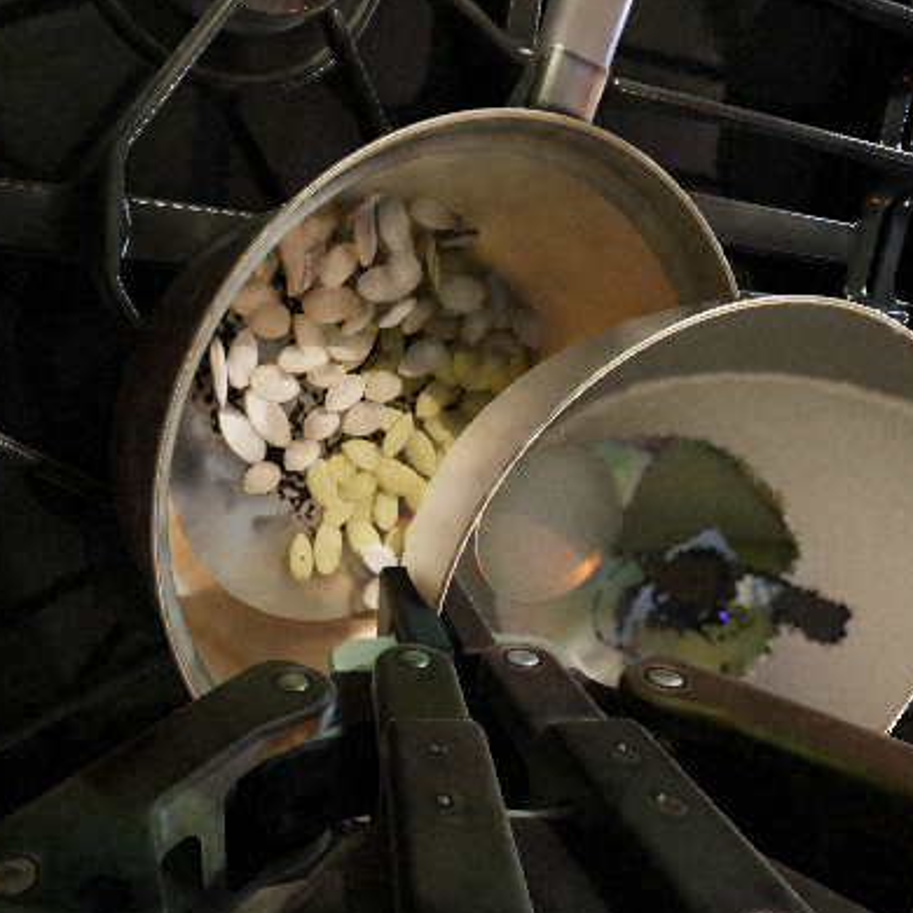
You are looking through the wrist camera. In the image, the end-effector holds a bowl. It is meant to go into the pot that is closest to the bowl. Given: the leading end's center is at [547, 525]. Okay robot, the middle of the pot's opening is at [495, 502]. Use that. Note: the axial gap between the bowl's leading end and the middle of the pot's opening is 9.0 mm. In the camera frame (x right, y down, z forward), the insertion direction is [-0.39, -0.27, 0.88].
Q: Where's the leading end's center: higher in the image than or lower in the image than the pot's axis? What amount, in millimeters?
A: 1 mm lower
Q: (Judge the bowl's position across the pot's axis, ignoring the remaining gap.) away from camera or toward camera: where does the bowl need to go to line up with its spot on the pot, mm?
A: toward camera, 11 mm
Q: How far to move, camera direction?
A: 11 mm toward the camera.
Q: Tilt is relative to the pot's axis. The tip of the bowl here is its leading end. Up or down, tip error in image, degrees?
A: Up 7°
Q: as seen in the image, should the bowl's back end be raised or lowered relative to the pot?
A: it should be raised.
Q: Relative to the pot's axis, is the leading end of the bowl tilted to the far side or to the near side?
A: Far side
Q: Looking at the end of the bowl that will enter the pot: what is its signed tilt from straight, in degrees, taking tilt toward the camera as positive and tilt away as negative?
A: -5°
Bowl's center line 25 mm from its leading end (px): [609, 562]
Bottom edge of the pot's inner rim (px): [373, 813]
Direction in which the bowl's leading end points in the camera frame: [-0.27, -0.36, 0.89]
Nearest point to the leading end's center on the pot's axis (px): [518, 510]
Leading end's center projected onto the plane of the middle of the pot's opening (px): [524, 517]
